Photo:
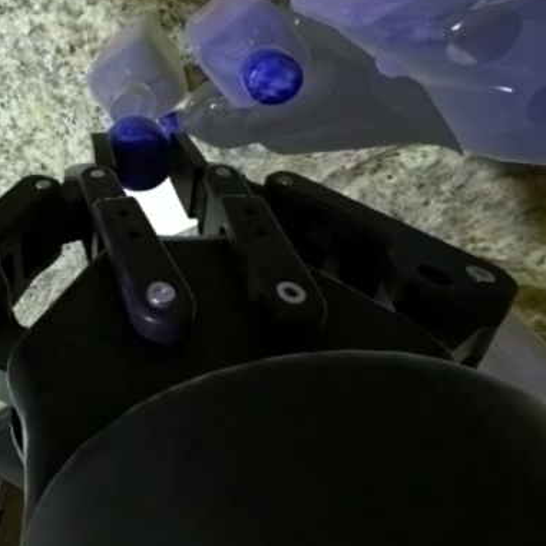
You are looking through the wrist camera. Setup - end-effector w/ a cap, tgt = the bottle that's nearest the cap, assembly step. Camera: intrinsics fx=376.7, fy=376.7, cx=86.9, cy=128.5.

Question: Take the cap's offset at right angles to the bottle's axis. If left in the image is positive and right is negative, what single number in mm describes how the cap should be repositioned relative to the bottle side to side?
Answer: +4 mm
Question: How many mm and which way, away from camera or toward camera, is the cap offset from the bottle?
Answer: 8 mm toward the camera.
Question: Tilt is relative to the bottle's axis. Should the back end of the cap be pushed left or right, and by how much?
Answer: Left, 11°
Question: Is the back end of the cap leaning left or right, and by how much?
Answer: Right, 11°
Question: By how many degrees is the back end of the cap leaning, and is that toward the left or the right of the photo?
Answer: 11°, toward the right.
